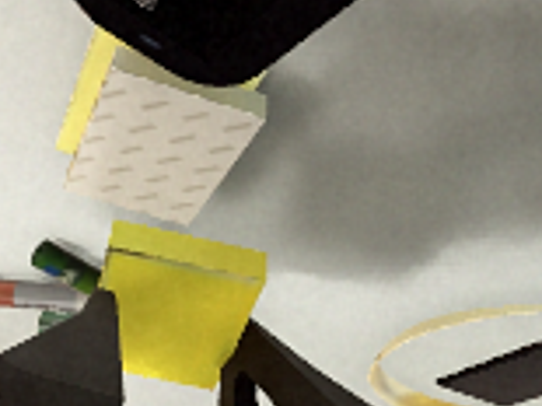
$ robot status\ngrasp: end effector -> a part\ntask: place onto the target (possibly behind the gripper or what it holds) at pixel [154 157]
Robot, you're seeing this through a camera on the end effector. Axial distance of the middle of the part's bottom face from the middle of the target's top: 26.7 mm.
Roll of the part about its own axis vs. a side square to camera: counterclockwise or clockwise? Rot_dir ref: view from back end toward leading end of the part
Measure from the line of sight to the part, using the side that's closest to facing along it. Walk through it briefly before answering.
Across its leading end, its midline runs from (99, 283) to (239, 313)
Square to the camera, that would run from (99, 288) to (241, 308)
So it's rolled about 7° clockwise
Answer: Clockwise
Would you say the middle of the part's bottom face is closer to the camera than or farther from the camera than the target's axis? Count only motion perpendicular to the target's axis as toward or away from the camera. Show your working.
Leading end at (170, 298), target at (154, 157)
Gap along the axis ≈ 26.7 mm
Pushed straight on, it lands at (181, 210)
Its miss has a component of 48.0 px farther from the camera
Scale that way ≈ 2.28 px/mm
Offset = 48.0 / 2.28 = 21.1 mm
Answer: Farther
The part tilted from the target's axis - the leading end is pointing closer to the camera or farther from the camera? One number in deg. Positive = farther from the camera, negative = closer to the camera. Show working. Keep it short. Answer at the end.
If it were straight, the part would be seen about 63° from end-on
It's seen about 52° from end-on
Its back end leans 63 - 52 = 11° closer to the camera, so its leading end points farther from the camera
Answer: 11
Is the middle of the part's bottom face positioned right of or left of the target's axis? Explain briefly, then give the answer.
Leading end at (170, 298), target at (154, 157)
Gap along the axis ≈ 26.7 mm
Pushed straight on, it lands at (181, 210)
Its miss has a component of 33.4 px right
Scale that way ≈ 3.88 px/mm
Offset = 33.4 / 3.88 = 8.6 mm
Answer: Right
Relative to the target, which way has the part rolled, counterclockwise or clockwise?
Counterclockwise
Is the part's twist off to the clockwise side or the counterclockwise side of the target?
counterclockwise
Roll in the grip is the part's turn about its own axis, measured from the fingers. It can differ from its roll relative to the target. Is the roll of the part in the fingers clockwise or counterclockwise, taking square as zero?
Counterclockwise
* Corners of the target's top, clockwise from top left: (111, 66), (265, 117), (187, 226), (63, 191)
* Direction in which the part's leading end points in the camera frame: [0.10, -0.69, 0.71]
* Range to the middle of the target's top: 17.1 cm
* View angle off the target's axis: 52 deg
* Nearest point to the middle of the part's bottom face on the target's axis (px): (139, 251)
